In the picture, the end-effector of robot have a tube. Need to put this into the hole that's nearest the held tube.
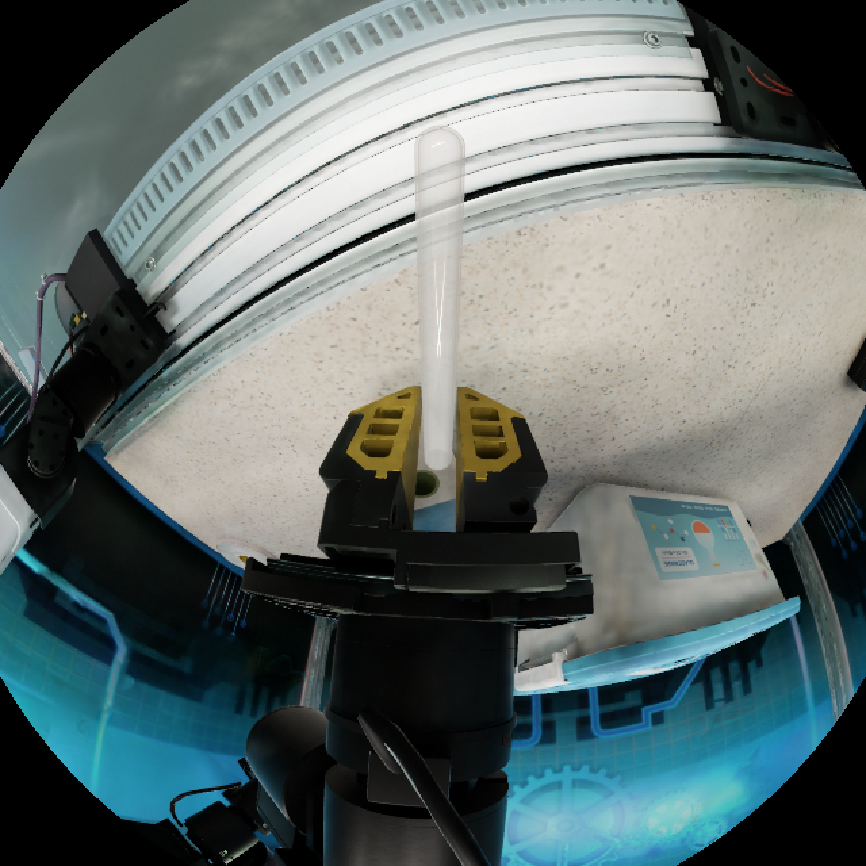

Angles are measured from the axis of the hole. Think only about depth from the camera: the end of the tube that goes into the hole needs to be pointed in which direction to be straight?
Toward the camera
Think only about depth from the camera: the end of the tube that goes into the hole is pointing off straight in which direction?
Away from the camera
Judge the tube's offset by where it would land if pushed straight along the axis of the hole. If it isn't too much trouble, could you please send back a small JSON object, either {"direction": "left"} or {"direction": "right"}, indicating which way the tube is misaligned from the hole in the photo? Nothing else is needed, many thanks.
{"direction": "right"}
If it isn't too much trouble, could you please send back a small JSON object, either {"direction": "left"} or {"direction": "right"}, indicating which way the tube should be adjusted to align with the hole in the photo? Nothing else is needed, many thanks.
{"direction": "left"}
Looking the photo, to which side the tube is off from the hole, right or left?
Right
